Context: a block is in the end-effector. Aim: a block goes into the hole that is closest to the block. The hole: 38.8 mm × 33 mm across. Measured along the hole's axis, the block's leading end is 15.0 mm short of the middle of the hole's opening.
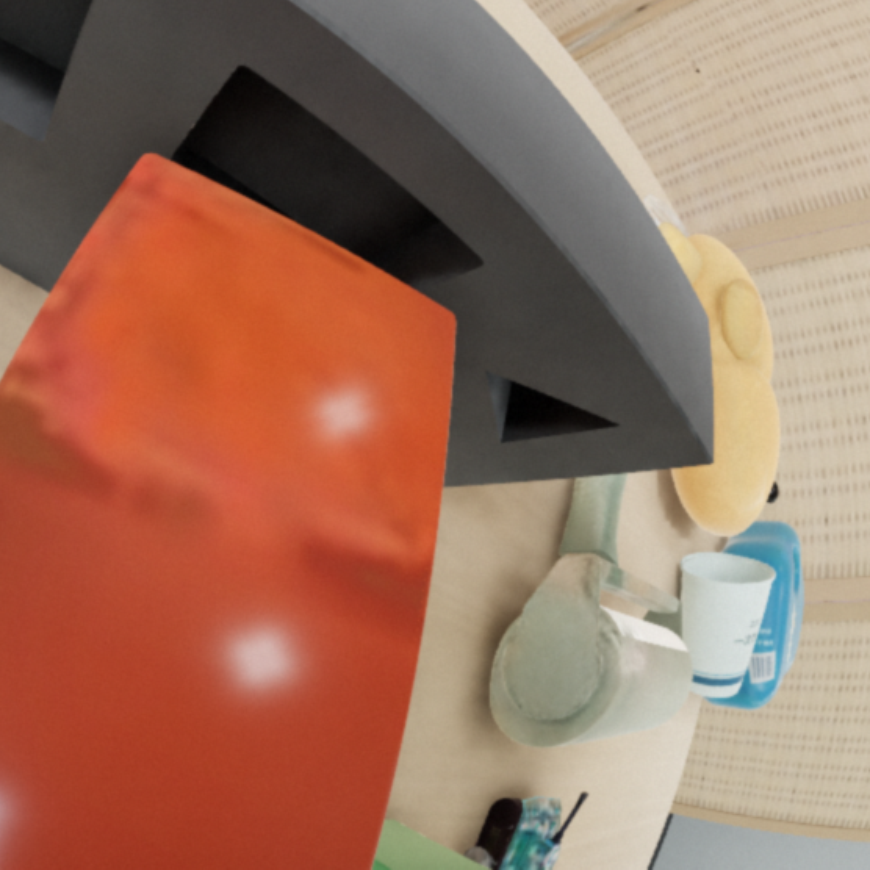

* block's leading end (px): x=255, y=307
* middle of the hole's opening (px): x=299, y=223
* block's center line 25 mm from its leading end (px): x=191, y=495
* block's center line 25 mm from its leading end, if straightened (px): x=174, y=498
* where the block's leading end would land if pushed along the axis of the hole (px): x=294, y=220
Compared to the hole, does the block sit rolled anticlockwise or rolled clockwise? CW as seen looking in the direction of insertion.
anticlockwise
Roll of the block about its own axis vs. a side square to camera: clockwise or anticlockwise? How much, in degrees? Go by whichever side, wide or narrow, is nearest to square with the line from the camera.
clockwise, 10°
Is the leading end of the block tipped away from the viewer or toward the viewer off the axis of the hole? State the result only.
away
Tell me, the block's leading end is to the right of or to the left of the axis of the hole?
left
